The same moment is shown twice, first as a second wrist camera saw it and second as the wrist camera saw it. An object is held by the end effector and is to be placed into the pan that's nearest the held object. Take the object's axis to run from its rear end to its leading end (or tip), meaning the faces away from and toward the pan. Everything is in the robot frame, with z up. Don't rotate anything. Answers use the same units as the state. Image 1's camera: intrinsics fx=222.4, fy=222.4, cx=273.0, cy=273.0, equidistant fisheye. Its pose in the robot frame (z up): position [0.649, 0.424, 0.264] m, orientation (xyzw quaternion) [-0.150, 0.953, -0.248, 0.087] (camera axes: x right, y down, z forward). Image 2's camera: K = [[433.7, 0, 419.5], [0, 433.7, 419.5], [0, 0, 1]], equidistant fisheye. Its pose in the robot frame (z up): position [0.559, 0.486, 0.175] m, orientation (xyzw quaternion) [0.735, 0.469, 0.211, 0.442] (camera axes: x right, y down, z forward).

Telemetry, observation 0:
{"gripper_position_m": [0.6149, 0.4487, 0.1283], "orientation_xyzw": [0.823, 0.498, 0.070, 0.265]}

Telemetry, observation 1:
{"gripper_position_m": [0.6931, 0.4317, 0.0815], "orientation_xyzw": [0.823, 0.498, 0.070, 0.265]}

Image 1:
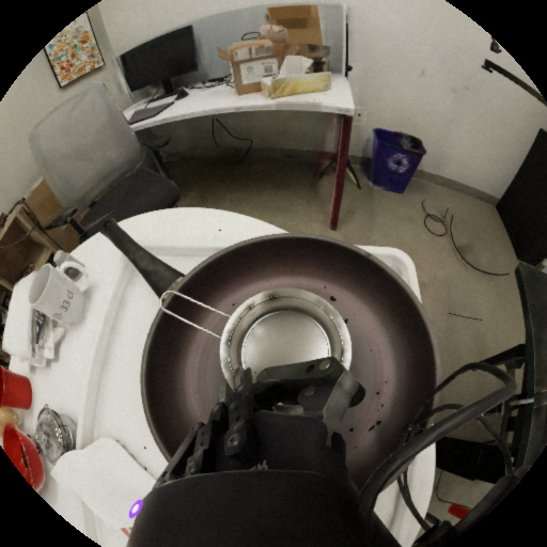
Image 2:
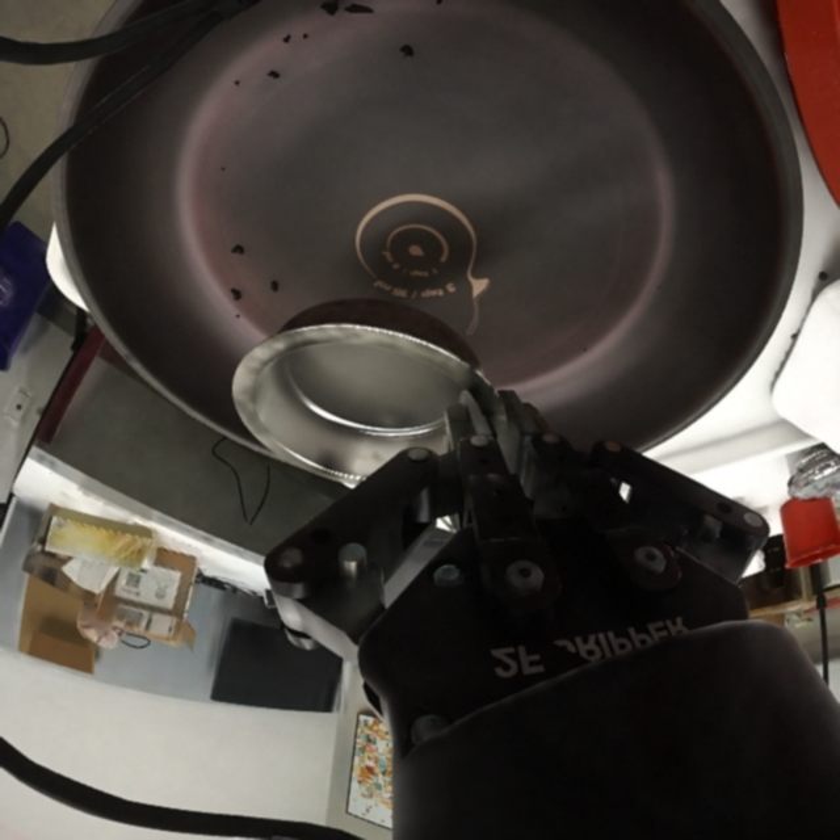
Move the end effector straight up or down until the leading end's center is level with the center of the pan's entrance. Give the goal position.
[0.6931, 0.4317, 0.0705]
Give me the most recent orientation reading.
[0.823, 0.498, 0.070, 0.265]
